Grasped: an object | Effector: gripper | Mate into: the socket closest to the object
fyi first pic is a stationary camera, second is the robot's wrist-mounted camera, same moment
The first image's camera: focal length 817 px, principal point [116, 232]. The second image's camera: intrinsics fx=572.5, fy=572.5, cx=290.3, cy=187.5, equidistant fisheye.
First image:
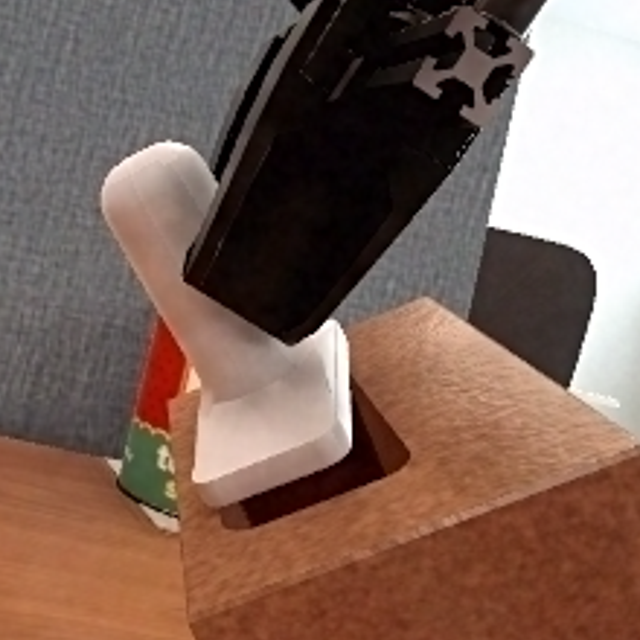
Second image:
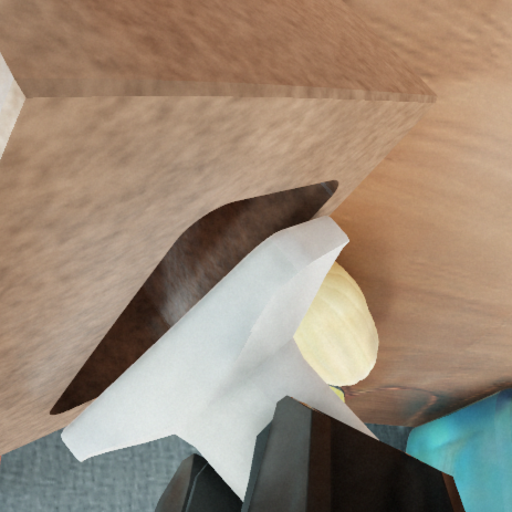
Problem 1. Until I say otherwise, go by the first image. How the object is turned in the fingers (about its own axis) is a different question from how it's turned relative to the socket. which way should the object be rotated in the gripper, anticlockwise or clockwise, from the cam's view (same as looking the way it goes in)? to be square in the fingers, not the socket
anticlockwise

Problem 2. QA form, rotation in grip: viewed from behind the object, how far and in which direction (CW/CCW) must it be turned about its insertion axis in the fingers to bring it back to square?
16° CCW

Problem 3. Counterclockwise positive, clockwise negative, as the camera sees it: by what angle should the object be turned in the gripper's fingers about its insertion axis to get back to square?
16°

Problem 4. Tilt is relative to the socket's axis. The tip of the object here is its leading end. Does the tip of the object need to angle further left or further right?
Further left

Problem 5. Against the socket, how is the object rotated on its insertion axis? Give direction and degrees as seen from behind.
Clockwise 14°

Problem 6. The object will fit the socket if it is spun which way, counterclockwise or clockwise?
counterclockwise

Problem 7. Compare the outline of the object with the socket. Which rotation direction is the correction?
Counterclockwise

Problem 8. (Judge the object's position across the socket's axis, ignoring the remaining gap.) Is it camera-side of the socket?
No.

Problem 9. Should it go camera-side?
Yes.
